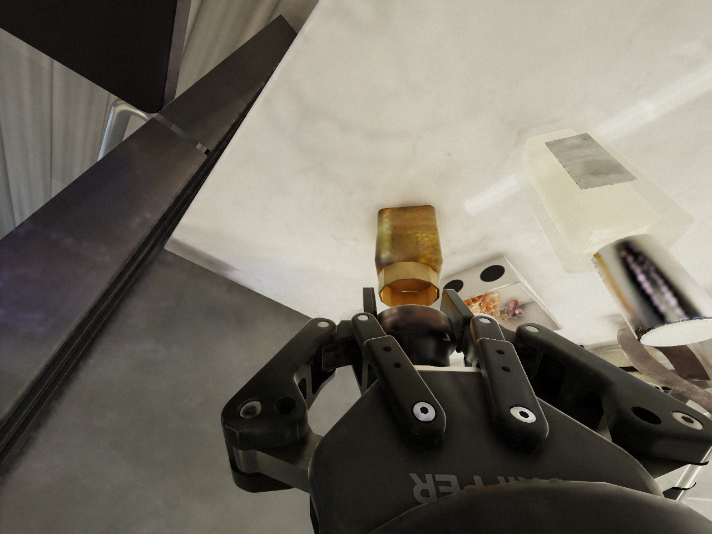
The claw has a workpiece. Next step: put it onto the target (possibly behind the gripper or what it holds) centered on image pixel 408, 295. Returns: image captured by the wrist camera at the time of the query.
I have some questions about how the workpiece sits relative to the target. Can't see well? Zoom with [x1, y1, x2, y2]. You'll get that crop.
[300, 240, 460, 400]
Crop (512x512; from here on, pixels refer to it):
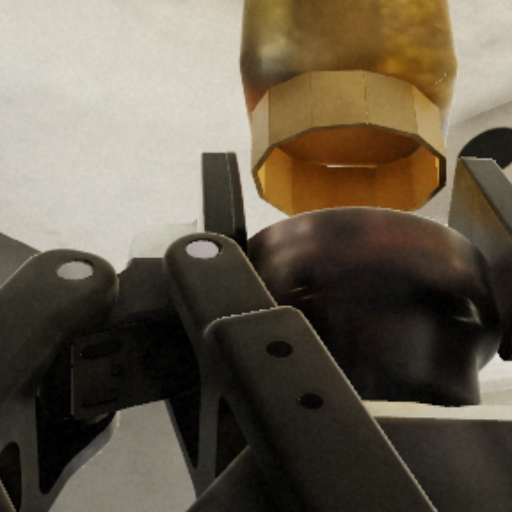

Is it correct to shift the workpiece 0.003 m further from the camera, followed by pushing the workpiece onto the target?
Not yet. Swing the workpiece's back end 7.9° further from the camera, pivoting on its leading end. Then make that move, and slide it straight on.
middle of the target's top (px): x=348, y=178
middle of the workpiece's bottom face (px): x=355, y=273
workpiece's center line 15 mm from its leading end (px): x=360, y=348
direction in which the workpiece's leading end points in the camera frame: [0.09, -0.70, 0.71]

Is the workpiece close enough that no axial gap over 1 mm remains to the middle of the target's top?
no
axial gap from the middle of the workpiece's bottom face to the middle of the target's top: 0.022 m
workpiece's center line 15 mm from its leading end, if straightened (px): x=360, y=354
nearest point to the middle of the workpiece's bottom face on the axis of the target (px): x=354, y=280
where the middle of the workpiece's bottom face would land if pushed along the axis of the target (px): x=348, y=170
